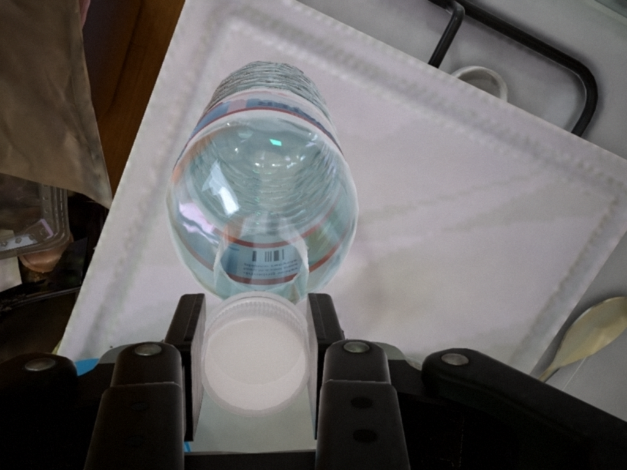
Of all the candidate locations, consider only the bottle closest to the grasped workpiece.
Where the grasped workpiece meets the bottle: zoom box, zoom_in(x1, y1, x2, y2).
zoom_in(130, 190, 410, 470)
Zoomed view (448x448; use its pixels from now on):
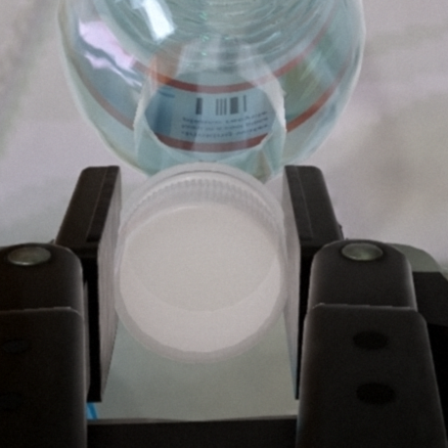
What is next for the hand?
Tilt the grasped workpiece's back end 7 deg further from the camera, pivoting on its leading end. Shift the grasped workpiece 0.6 mm to the right and 16.1 mm nearer to the camera. Then push it straight on.
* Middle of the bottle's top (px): (209, 141)
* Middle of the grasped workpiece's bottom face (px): (202, 244)
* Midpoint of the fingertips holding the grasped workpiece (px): (202, 222)
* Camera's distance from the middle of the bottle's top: 16.3 cm
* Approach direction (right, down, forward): [-0.06, -0.37, 0.93]
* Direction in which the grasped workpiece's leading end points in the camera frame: [-0.07, -0.25, 0.97]
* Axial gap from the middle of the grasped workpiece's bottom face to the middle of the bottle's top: 5.1 mm
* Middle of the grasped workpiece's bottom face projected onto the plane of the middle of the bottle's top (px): (202, 228)
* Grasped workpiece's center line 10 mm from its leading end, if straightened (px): (200, 278)
